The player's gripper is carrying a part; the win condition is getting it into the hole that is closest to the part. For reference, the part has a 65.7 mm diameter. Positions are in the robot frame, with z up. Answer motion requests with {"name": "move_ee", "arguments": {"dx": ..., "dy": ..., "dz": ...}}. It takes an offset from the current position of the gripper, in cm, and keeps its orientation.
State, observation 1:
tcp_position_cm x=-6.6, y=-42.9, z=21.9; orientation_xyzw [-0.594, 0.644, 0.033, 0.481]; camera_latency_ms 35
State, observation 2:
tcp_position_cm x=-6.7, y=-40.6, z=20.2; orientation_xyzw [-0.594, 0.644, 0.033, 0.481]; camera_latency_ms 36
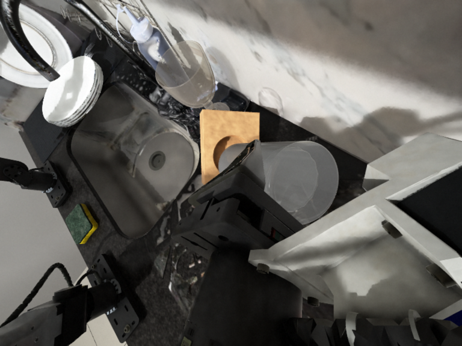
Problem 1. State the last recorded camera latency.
36 ms
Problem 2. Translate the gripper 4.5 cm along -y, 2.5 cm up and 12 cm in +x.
{"name": "move_ee", "arguments": {"dx": 12.0, "dy": -4.5, "dz": 2.5}}
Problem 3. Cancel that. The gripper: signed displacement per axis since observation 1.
x=-0.1, y=2.3, z=-1.7
